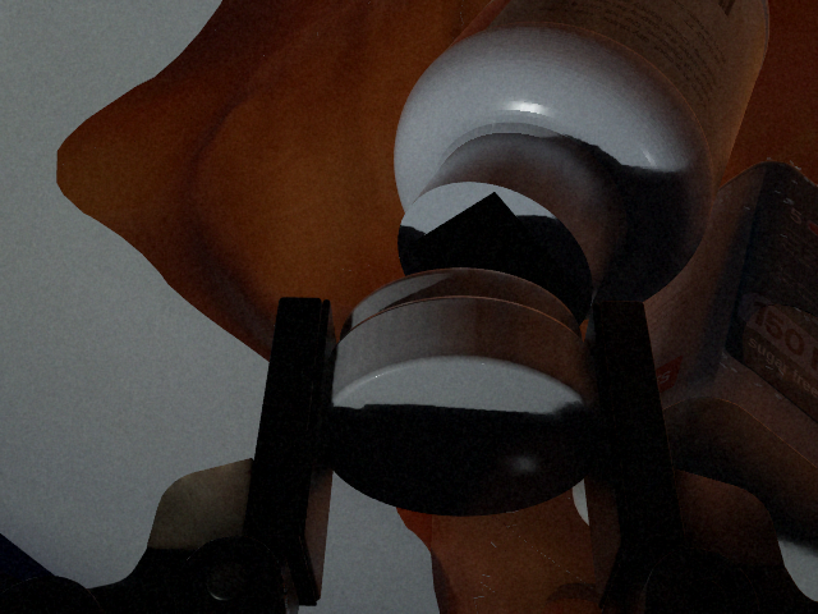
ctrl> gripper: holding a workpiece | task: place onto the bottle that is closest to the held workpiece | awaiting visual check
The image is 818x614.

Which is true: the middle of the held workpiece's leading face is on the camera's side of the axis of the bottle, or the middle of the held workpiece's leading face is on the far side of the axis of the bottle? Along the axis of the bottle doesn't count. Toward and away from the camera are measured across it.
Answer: far side
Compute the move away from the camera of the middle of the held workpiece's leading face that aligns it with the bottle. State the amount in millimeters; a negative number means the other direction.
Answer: -6
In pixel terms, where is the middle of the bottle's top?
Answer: [491, 271]
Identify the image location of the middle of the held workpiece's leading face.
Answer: [459, 352]
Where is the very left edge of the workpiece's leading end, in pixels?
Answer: [343, 324]
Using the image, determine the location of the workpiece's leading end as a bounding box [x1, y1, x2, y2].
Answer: [339, 268, 582, 420]
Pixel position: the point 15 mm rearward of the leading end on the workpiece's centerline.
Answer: [460, 436]
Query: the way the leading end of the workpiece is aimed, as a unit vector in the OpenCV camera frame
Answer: [0.04, -0.75, 0.66]
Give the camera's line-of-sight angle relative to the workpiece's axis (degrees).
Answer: 51°
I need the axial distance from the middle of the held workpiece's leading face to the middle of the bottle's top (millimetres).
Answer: 12 mm
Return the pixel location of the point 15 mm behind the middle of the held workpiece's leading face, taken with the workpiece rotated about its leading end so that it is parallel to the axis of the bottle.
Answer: [418, 423]
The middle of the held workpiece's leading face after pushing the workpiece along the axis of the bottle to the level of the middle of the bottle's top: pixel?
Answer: [488, 302]
